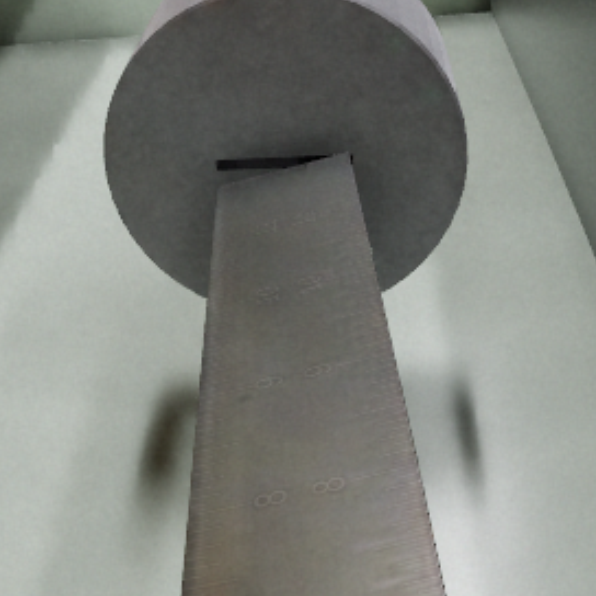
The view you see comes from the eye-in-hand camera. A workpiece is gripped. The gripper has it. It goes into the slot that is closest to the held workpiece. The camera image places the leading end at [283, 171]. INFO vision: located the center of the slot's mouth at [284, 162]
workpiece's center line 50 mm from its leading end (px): [290, 288]
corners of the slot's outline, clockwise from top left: [215, 160], [352, 154], [353, 164], [216, 170]
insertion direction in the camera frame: [0.09, -0.31, 0.95]
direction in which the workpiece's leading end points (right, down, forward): [0.02, -0.23, 0.97]
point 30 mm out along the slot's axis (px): [275, 234]
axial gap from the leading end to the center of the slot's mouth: 8.7 mm
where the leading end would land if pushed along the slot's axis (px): [285, 153]
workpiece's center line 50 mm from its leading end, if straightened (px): [266, 311]

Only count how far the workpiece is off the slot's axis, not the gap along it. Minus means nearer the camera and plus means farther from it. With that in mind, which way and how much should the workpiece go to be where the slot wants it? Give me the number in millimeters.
+2.1 mm

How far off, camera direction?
2.1 mm too close to the camera.

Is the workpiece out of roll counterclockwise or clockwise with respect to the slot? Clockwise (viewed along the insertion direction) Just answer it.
counterclockwise

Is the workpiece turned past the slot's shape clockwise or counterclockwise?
counterclockwise

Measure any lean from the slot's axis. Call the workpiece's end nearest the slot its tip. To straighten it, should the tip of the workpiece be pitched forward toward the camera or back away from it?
The tip should be pitched forward toward the camera.

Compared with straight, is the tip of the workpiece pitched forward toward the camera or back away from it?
The tip is pitched back away from the camera.

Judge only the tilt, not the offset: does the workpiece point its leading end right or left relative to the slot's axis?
left

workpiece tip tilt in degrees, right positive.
-4
